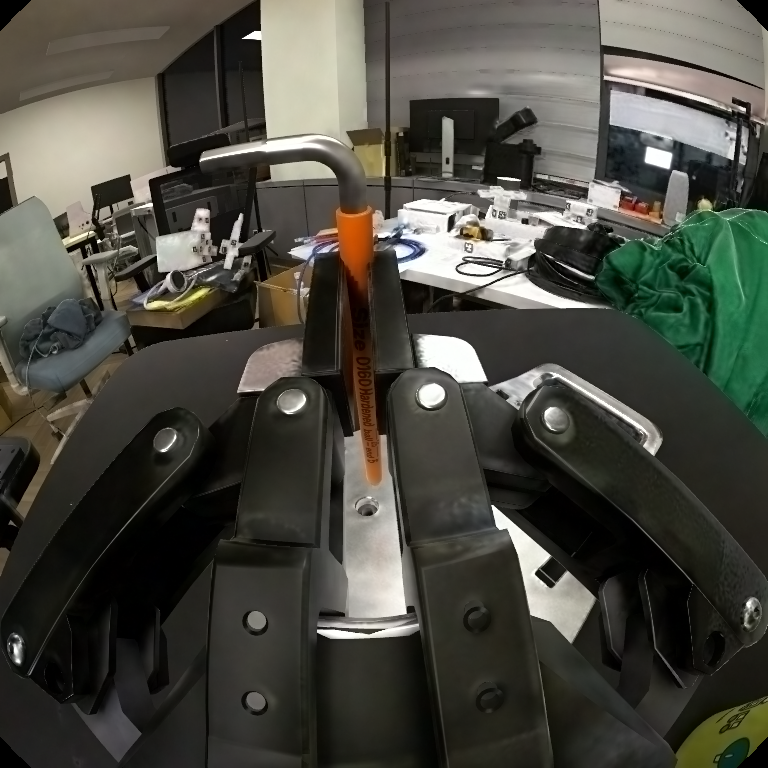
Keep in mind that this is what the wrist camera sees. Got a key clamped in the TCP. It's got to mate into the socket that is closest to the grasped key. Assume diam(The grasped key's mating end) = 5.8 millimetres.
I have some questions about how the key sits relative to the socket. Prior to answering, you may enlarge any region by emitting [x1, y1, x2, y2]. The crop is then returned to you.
[320, 430, 420, 530]
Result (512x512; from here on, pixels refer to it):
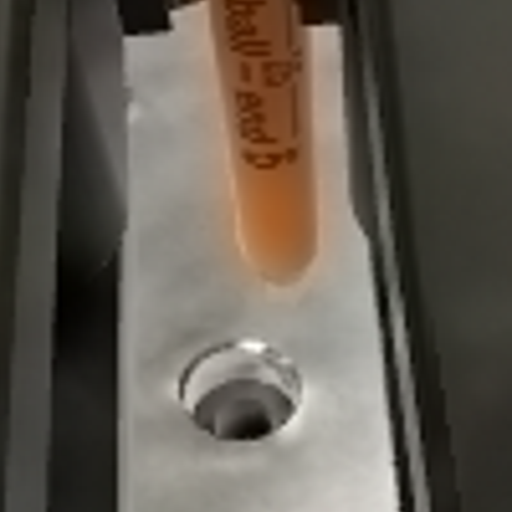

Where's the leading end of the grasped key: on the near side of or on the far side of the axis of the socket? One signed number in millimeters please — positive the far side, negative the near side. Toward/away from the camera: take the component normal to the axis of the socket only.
+1.5

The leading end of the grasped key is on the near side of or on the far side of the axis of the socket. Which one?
far side

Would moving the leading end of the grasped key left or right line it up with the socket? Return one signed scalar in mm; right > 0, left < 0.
-5.5

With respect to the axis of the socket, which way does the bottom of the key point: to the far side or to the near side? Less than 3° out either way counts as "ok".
far side

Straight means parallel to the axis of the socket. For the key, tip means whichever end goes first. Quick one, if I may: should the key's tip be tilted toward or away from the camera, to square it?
Toward

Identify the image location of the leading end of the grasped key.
[284, 286]

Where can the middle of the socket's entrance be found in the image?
[239, 390]

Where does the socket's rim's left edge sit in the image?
[183, 394]

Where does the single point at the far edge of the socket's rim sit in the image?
[236, 345]

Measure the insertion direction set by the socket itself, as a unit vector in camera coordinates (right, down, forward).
[0.03, 0.80, 0.60]

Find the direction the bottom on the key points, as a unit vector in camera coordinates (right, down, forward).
[0.02, 0.63, 0.78]

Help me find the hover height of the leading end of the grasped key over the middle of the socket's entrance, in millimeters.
15.7

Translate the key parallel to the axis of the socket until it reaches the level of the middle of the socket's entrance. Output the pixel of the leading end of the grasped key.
[290, 373]

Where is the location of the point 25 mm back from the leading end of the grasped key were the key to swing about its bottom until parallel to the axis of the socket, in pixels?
[271, 119]
